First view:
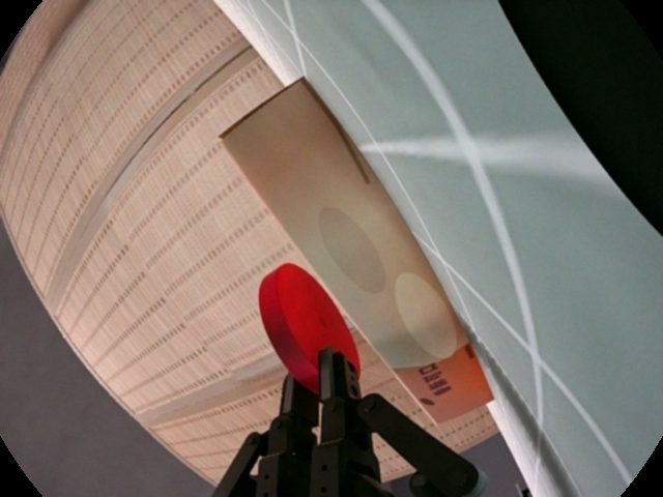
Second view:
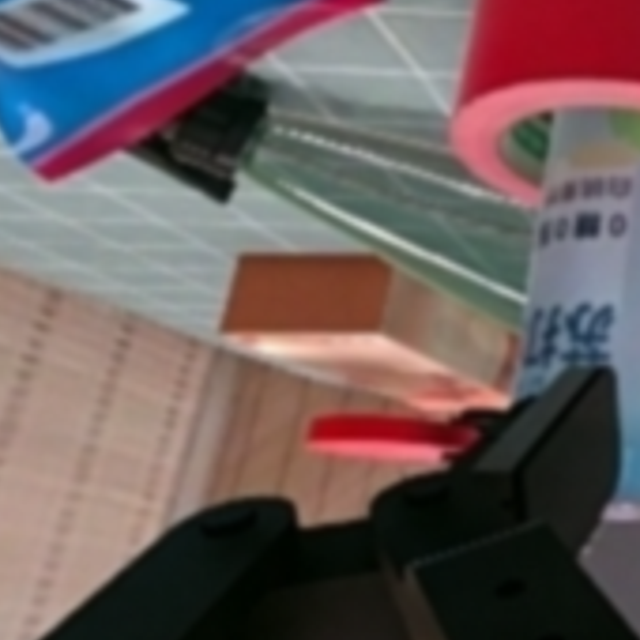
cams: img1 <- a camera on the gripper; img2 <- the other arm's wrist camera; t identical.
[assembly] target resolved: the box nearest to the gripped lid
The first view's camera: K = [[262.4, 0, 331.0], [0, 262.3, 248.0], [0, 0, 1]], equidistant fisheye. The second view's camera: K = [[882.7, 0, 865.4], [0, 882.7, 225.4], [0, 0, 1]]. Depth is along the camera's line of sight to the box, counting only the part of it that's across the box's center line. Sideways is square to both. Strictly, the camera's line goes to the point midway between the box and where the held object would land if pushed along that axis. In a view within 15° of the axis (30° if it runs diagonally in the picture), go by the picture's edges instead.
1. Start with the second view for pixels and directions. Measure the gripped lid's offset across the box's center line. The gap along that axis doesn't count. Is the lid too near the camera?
No
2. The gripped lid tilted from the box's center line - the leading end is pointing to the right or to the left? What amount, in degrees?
0.2° right
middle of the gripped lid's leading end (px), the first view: [323, 322]
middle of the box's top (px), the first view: [354, 294]
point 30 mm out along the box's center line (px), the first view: [316, 316]
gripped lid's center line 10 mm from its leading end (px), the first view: [311, 329]
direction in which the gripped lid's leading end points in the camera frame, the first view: [0.82, -0.54, -0.18]
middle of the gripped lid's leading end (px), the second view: [397, 427]
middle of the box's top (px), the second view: [402, 379]
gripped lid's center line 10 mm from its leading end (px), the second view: [394, 443]
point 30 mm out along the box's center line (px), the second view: [393, 427]
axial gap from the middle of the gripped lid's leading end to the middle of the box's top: 29.1 mm
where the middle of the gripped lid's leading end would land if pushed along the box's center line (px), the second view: [406, 382]
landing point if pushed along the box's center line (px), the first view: [359, 301]
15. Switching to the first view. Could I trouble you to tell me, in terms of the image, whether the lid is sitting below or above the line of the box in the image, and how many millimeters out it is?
Below, 6.2 mm
